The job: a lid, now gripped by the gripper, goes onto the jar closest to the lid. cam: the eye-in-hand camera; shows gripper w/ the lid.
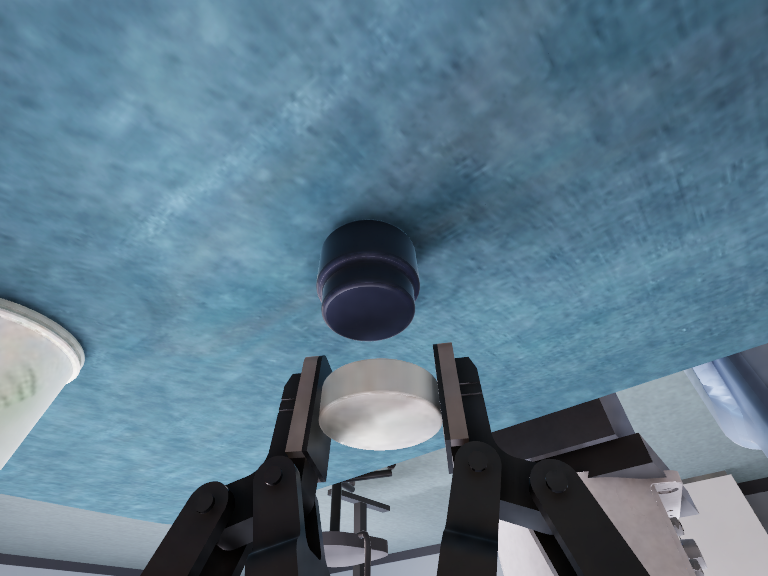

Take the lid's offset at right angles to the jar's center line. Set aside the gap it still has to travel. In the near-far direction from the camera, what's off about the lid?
It's too far from the camera.
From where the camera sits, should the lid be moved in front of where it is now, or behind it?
in front
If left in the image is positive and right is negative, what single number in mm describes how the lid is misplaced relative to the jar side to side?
-4 mm
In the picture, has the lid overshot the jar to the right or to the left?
It has overshot to the right.
